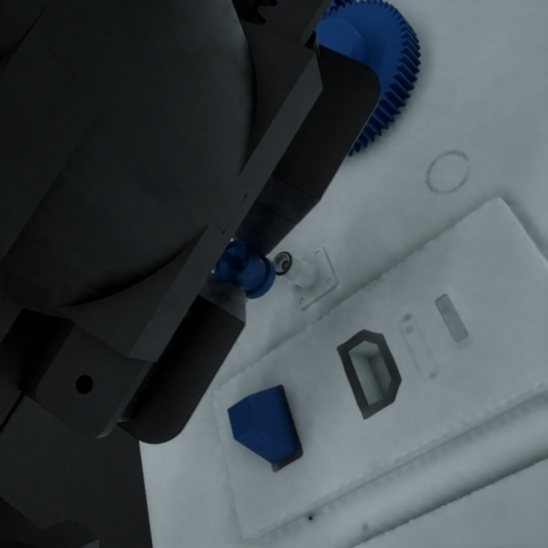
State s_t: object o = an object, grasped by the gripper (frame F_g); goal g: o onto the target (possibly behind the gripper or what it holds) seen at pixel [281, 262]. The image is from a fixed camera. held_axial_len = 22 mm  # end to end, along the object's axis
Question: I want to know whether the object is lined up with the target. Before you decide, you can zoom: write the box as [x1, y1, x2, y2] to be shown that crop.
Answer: [190, 220, 310, 340]
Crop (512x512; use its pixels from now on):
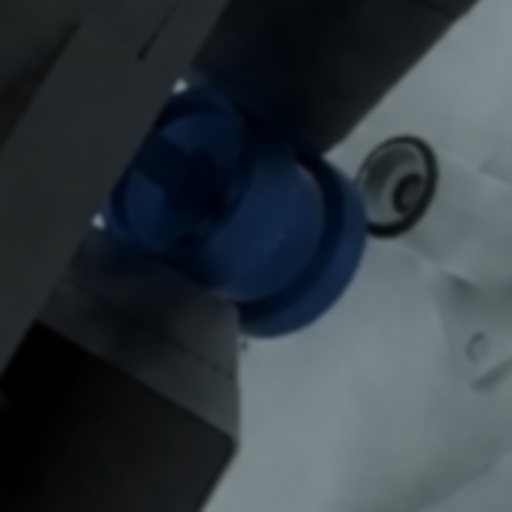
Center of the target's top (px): [390, 184]
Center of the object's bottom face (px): [287, 250]
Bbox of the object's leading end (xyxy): [206, 162, 370, 341]
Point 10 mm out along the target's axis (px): [304, 141]
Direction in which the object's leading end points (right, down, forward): [0.51, 0.38, 0.77]
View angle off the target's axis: 45.8°
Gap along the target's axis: 5.6 mm
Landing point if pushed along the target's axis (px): [335, 272]
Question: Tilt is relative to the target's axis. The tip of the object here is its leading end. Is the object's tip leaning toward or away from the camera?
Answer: It's leaning away from the camera.
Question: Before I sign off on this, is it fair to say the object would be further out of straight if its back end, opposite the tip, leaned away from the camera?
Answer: No
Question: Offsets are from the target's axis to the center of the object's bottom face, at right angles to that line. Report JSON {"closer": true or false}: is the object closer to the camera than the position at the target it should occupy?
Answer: {"closer": false}
